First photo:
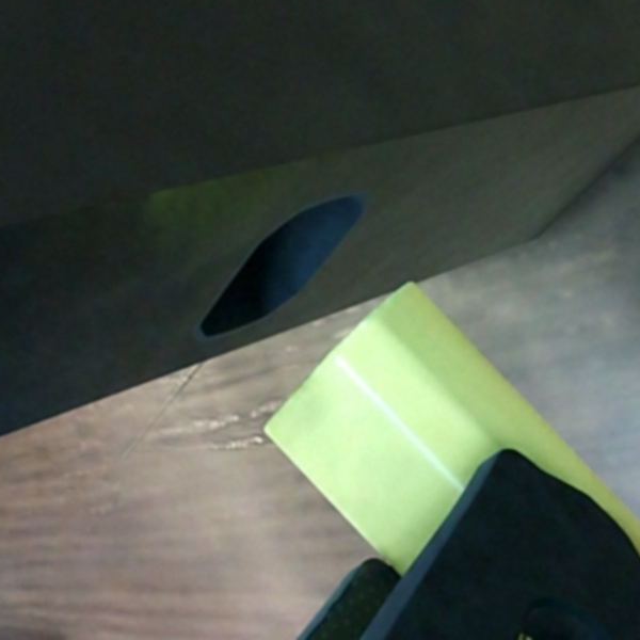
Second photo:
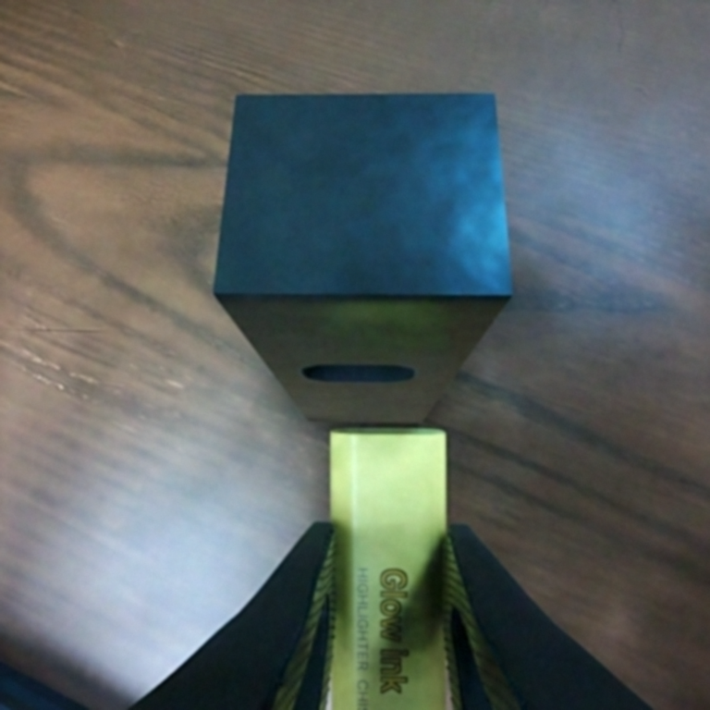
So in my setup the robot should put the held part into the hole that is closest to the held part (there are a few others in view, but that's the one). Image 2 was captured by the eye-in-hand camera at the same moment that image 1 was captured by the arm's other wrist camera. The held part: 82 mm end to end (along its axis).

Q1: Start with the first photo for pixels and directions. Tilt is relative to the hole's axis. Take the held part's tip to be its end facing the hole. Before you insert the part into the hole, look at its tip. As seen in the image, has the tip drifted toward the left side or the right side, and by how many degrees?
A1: The left side, 10 degrees
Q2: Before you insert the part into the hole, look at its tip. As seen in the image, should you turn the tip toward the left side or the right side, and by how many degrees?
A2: The right side, 10 degrees
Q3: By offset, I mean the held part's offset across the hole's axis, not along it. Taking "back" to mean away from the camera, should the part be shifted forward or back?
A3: back
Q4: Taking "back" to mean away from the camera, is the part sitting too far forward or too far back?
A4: too far forward
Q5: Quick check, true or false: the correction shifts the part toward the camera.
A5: False
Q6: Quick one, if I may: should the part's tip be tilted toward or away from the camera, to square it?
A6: Away
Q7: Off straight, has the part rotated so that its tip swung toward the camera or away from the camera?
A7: Toward the camera
